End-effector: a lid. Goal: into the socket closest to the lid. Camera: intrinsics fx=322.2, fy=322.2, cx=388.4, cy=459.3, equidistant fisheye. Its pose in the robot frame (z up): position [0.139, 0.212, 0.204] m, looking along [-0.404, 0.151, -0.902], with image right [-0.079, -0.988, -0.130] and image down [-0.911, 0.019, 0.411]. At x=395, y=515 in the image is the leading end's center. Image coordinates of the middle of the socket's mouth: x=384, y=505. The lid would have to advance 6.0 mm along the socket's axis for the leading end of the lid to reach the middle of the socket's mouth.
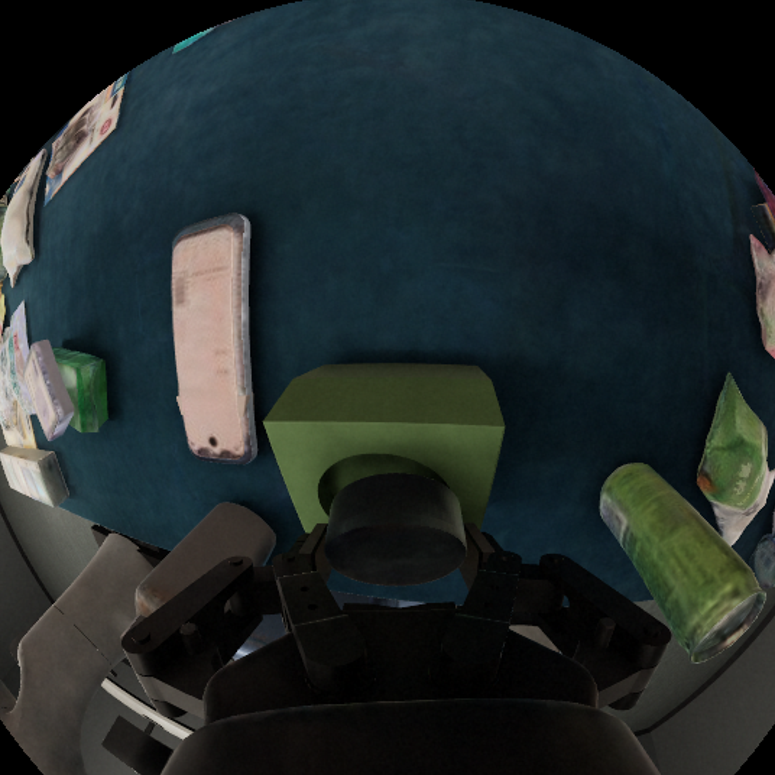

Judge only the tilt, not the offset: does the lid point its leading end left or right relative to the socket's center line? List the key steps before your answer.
Leading end at x=395, y=515
20 mm back along its center line: x=396, y=553
If it were straight, that would be at x=390, y=551
The difference has a component of 5.3 px right
At about 2.31 px/mm, that's 5.3 / 2.31 = 2.3 mm
Its tail end leans asin(2.3 / 20) = 7° that way, so its leading end points left
Answer: left
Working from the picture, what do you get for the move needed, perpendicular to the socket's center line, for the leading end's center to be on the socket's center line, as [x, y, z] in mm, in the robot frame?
[-0.1, 5.9, -0.1]
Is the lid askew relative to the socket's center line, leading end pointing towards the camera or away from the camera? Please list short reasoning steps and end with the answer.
Leading end at x=395, y=515
20 mm back along its center line: x=396, y=553
If it were straight, that would be at x=390, y=551
The difference has a component of 1.4 px away from the camera
At about 1.18 px/mm, that's 1.4 / 1.18 = 1.2 mm
Its tail end leans asin(1.2 / 20) = 3° that way, so its leading end points towards the camera
Answer: towards
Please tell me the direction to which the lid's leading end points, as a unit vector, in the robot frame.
[0.38, 0.09, -0.92]
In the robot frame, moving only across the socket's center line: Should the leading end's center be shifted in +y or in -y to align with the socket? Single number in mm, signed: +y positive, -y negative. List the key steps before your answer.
Move right ≈ -5.7 mm, along [-0.19, -0.98, -0.05]
Move away from the camera ≈ 1.3 mm, along [-0.93, 0.20, -0.30]
y: -5.7 × -0.98 + 1.3 × 0.2 = 5.8 mm
Answer: 5.8
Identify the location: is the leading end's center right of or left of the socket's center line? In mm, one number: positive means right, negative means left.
5.7
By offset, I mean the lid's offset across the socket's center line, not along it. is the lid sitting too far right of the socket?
yes
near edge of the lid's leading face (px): x=403, y=472
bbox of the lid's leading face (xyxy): [330, 472, 460, 545]
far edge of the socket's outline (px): x=380, y=542
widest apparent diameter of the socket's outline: 138 px
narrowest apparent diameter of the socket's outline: 88 px
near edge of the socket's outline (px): x=391, y=453
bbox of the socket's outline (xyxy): [317, 453, 453, 543]
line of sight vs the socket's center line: 51 degrees
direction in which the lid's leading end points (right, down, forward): [0.00, -0.72, 0.69]
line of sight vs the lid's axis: 56 degrees
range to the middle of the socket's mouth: 15.7 cm
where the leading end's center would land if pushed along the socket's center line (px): x=396, y=505
